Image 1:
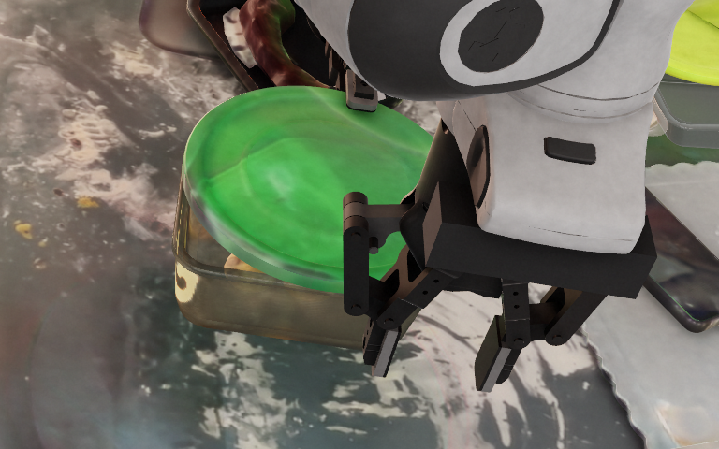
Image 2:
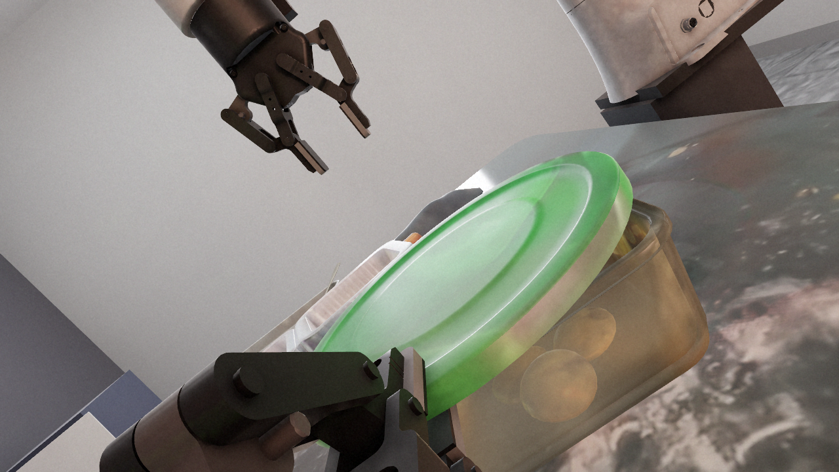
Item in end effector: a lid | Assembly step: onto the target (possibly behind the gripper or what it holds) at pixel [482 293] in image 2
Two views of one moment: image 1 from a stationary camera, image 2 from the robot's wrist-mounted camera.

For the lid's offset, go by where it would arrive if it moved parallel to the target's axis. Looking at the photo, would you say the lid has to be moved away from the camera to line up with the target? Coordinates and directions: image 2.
Yes
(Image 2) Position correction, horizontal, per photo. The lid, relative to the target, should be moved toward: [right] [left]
Right
